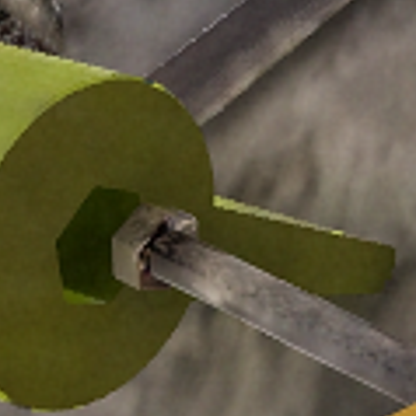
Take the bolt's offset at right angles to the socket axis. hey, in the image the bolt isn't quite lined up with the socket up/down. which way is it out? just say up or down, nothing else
up

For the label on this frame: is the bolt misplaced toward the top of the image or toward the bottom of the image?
Top

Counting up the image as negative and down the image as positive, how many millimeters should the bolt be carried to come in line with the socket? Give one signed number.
+2.0 mm

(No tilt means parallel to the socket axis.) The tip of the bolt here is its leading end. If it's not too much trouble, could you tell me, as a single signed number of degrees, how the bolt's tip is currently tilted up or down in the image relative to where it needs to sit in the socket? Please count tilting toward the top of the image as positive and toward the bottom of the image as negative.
+8°

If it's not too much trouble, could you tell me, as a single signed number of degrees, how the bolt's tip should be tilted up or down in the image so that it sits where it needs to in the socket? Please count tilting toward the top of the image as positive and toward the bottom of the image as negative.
-8°

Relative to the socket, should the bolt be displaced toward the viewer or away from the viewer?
Toward the viewer

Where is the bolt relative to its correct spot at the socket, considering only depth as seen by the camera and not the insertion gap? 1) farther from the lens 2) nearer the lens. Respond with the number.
1
